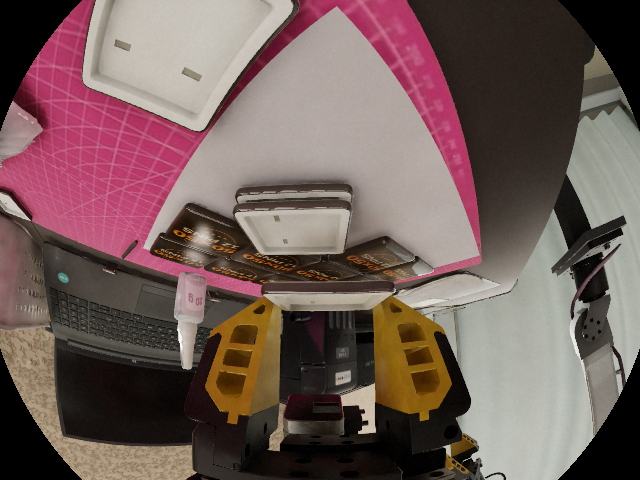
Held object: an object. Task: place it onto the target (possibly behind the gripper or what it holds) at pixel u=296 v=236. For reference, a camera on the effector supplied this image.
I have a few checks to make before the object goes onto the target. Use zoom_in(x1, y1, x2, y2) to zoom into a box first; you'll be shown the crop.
zoom_in(170, 30, 540, 400)
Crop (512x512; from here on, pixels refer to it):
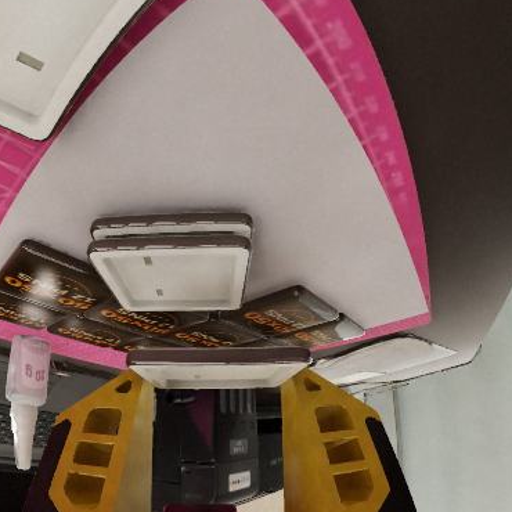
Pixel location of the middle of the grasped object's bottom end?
(218, 361)
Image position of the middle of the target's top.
(174, 286)
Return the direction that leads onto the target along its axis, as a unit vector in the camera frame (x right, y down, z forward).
[-0.01, -0.91, 0.42]
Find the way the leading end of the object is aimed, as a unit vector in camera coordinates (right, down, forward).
[0.00, -0.91, 0.41]
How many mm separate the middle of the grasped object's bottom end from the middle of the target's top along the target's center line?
26.0 mm
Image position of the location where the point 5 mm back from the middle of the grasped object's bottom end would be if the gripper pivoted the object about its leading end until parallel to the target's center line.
(218, 376)
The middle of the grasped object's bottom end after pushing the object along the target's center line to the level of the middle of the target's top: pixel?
(216, 289)
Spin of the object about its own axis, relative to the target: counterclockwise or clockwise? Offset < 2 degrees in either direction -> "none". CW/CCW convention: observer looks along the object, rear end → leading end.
none
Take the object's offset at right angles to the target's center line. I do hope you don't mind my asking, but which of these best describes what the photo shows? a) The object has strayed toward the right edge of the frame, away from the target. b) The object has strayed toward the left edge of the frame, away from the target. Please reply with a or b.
a
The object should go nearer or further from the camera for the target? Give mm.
Nearer, 2.7 mm.
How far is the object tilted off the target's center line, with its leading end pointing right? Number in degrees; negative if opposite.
0
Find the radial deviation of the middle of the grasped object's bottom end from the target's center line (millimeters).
15.1 mm
